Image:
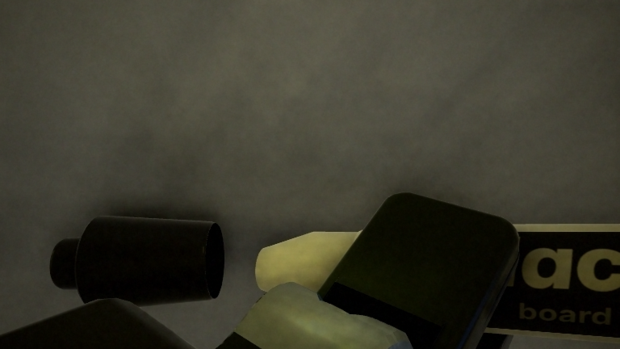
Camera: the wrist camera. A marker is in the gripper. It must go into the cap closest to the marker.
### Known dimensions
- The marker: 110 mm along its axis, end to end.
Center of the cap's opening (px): (213, 260)
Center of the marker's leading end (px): (264, 268)
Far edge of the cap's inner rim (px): (222, 260)
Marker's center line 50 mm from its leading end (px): (553, 280)
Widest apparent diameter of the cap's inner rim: 75 px
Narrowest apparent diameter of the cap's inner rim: 19 px
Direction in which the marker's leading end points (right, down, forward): [-0.94, 0.03, 0.33]
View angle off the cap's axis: 75°
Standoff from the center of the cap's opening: 9.9 mm
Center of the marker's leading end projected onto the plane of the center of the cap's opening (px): (213, 269)
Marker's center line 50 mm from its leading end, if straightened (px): (530, 263)
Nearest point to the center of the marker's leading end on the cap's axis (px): (264, 259)

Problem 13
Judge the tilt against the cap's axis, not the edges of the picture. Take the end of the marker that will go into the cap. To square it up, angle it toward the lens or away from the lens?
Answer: Toward the lens

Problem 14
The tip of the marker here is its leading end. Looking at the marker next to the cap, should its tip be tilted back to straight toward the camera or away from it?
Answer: Its tip should be tilted back toward the camera.

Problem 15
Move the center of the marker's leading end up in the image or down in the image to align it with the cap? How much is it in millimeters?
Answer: Up, 1.8 mm

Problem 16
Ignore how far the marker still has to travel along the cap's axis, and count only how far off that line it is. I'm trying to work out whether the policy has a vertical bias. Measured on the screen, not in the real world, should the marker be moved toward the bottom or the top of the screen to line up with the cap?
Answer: Top

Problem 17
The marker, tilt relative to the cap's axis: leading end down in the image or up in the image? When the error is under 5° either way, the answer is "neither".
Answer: neither
